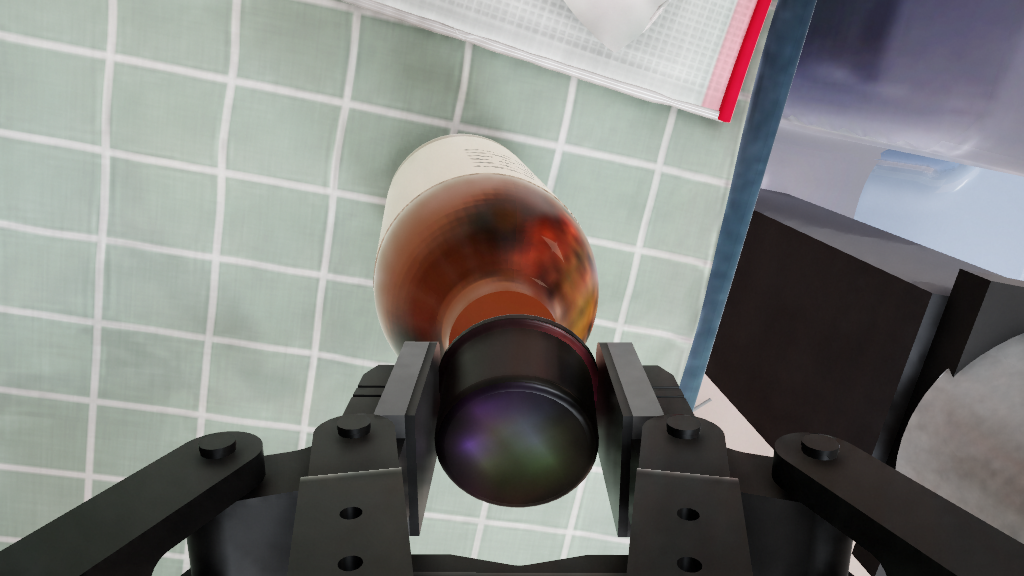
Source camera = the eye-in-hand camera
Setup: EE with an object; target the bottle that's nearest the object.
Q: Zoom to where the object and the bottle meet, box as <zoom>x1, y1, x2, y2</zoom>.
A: <zoom>340, 240, 660, 560</zoom>
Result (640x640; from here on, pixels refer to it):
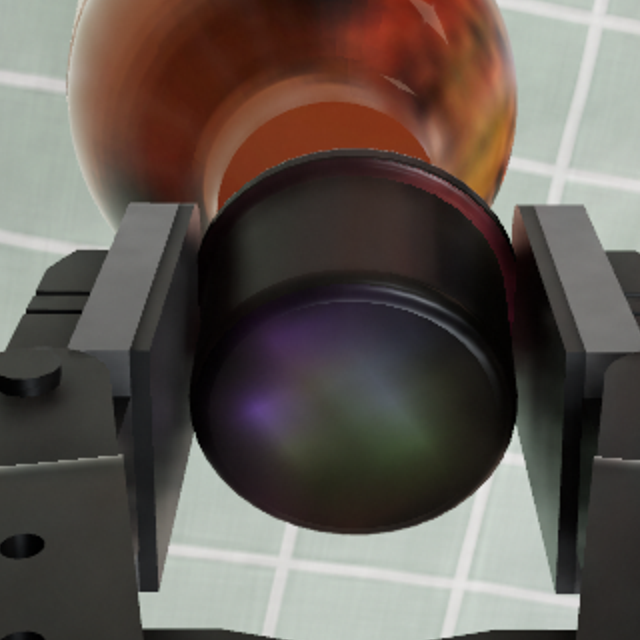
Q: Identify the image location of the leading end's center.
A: (356, 287)
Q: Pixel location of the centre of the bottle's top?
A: (329, 208)
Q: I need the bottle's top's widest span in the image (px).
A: 224 px
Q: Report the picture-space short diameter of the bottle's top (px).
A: 206 px
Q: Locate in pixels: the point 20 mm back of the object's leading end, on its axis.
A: (352, 412)
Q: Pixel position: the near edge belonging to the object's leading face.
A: (309, 151)
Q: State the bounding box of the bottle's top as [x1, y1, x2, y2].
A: [215, 101, 439, 312]
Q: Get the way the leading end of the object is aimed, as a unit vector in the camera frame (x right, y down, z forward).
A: [0.03, -0.47, 0.88]
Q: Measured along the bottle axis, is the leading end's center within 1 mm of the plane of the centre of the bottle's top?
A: no
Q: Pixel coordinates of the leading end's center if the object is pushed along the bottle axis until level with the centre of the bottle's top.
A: (332, 209)
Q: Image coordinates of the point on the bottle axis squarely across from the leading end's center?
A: (353, 286)
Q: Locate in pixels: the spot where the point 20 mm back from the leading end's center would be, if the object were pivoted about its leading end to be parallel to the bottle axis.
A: (385, 377)
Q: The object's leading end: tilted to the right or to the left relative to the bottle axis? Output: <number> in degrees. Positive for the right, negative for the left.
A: +11
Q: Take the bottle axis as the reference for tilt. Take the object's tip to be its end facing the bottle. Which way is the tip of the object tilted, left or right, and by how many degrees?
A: Right, 11 degrees
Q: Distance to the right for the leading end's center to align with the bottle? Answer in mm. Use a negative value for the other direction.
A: -0.3
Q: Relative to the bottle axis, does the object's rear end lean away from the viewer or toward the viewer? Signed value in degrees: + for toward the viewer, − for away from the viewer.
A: -8
